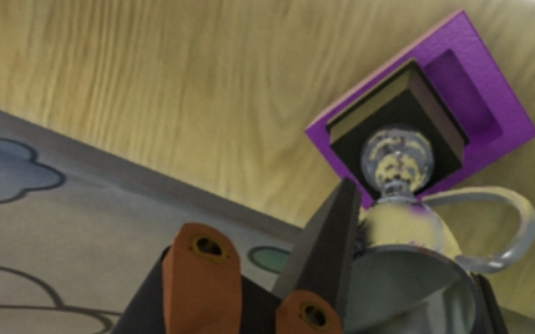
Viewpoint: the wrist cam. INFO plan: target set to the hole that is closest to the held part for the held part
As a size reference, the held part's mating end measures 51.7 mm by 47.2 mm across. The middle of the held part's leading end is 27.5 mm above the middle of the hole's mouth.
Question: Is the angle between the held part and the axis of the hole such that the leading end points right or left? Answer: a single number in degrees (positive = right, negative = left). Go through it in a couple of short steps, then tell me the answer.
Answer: Leading end at (397, 129)
50 mm back along its center line: (395, 171)
If it were straight, that would be at (387, 162)
The difference has a component of 8.1 px right
At about 2.52 px/mm, that's 8.1 / 2.52 = 3.2 mm
Its tail end leans asin(3.2 / 50) = 4° that way, so its leading end points left
Answer: -4

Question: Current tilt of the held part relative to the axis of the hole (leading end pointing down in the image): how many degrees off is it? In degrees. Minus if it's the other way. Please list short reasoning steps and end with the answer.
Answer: Leading end at (397, 129)
50 mm back along its center line: (395, 171)
If it were straight, that would be at (387, 162)
The difference has a component of 8.4 px down in the image
At about 2.41 px/mm, that's 8.4 / 2.41 = 3.5 mm
Its tail end leans asin(3.5 / 50) = 4° that way, so its leading end points up in the image
Answer: -4

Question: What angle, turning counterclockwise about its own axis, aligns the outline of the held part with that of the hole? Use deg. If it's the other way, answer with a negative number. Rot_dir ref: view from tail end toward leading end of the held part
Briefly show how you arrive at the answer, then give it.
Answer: Across its leading end, its midline runs from (355, 159) to (442, 97)
Matched to the hole, that would run from (355, 158) to (443, 97)
So it's rolled about 0°
Answer: 0

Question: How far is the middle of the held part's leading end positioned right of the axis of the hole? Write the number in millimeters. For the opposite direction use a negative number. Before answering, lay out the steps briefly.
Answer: Leading end at (397, 129), hole at (430, 123)
Gap along the axis ≈ 27.5 mm
Pushed straight in, it lands at (401, 116)
Its miss has a component of 30.0 px left
Scale that way ≈ 1.89 px/mm
Offset = 30.0 / 1.89 = 15.9 mm
Answer: -15.9

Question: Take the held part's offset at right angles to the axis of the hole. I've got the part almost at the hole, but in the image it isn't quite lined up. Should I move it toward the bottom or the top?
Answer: bottom

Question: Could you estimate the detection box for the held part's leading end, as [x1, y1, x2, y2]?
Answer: [325, 55, 469, 193]
